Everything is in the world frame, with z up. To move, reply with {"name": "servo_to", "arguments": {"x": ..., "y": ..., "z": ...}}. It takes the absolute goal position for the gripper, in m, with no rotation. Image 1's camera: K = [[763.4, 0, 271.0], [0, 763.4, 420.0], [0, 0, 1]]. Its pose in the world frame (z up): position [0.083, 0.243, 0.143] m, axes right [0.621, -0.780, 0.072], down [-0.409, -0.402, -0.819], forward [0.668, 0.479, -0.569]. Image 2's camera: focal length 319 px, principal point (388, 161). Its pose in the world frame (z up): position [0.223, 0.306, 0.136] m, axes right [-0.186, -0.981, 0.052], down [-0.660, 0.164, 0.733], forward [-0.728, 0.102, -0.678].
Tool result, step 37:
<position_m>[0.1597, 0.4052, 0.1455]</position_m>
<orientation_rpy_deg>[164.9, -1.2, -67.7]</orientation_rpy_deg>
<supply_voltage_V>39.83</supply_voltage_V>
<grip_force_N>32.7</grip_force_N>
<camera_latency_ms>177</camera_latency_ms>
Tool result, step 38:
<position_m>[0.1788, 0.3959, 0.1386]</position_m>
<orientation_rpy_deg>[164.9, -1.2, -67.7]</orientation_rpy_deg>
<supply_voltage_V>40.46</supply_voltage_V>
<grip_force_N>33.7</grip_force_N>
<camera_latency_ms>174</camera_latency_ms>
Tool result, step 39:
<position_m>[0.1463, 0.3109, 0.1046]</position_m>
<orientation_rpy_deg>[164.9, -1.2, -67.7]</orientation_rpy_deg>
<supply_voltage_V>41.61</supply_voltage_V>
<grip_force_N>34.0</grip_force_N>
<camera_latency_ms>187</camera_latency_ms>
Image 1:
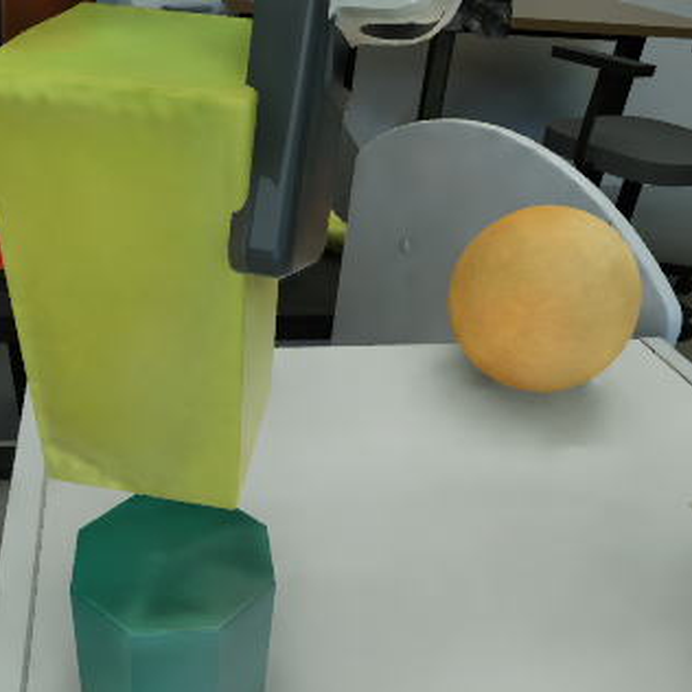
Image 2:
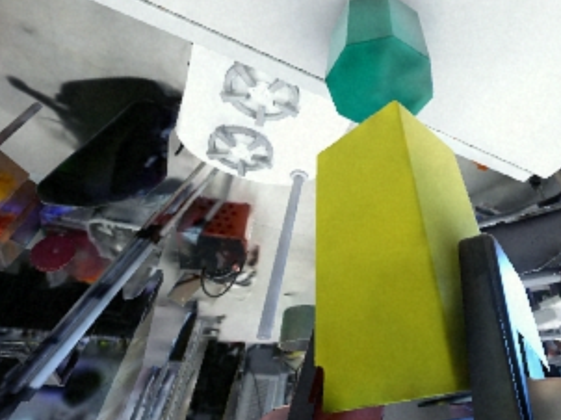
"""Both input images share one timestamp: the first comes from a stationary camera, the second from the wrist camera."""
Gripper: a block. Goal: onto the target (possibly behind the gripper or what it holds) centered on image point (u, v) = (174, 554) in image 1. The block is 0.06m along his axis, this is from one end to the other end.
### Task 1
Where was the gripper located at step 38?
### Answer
[0.1788, 0.3959, 0.1386]

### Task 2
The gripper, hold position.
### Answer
{"name": "servo_to", "arguments": {"x": 0.1463, "y": 0.3109, "z": 0.1046}}

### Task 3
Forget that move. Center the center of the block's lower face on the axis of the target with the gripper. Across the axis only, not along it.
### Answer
{"name": "servo_to", "arguments": {"x": 0.1481, "y": 0.3110, "z": 0.1046}}
